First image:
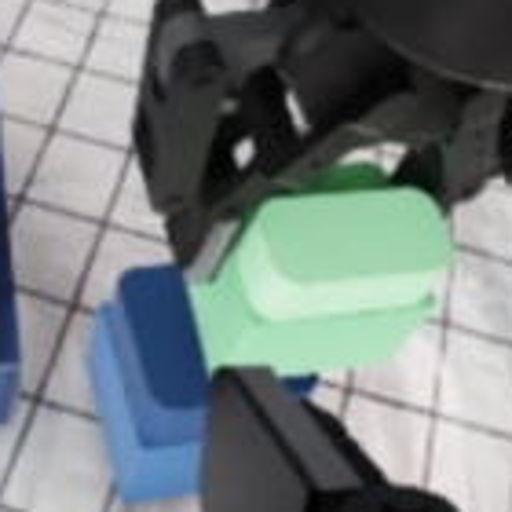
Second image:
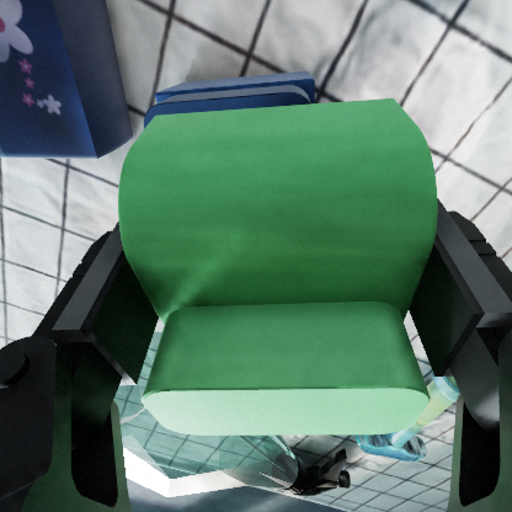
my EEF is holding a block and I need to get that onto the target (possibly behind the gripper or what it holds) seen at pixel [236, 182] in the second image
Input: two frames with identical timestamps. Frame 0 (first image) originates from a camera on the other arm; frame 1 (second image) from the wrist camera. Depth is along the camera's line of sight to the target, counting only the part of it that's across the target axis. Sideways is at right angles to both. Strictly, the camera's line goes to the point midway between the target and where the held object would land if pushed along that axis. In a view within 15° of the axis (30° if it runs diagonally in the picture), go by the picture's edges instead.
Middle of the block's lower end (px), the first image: (278, 288)
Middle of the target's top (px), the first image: (217, 328)
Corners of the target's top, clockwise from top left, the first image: (110, 268), (271, 250), (327, 389), (154, 415)
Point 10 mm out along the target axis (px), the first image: (224, 309)
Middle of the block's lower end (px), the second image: (278, 205)
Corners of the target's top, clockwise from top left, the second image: (135, 104), (315, 88), (316, 245), (178, 250)
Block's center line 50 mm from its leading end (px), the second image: (279, 349)
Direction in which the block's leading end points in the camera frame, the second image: [0.02, -0.67, 0.74]
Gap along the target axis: 19.2 mm
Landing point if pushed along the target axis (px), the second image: (279, 182)
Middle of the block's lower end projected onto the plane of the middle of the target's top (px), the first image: (263, 324)
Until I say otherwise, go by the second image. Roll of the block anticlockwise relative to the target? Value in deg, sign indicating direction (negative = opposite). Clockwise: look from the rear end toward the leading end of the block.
-1
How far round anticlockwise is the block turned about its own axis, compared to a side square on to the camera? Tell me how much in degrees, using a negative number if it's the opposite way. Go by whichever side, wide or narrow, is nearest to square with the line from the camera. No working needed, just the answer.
3
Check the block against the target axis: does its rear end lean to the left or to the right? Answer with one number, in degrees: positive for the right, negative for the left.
4
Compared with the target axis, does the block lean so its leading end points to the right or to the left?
Left
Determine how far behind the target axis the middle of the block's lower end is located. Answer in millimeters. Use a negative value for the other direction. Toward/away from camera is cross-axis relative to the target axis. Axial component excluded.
-4.2
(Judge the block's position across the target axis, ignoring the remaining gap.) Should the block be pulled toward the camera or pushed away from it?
pushed
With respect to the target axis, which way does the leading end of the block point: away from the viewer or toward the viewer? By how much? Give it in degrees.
Toward, 9°
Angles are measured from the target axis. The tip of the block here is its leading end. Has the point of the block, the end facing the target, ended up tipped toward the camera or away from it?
Toward the camera
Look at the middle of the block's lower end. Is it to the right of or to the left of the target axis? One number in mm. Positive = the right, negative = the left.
16.0
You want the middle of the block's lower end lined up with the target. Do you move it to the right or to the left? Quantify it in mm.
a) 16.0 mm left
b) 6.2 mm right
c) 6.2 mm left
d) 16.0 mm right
a
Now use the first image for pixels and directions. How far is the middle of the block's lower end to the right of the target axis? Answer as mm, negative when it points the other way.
14.1
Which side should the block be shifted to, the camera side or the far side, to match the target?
The camera side, 8.7 mm.
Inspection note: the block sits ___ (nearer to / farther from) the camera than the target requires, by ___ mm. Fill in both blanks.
Farther from, 8.7 mm
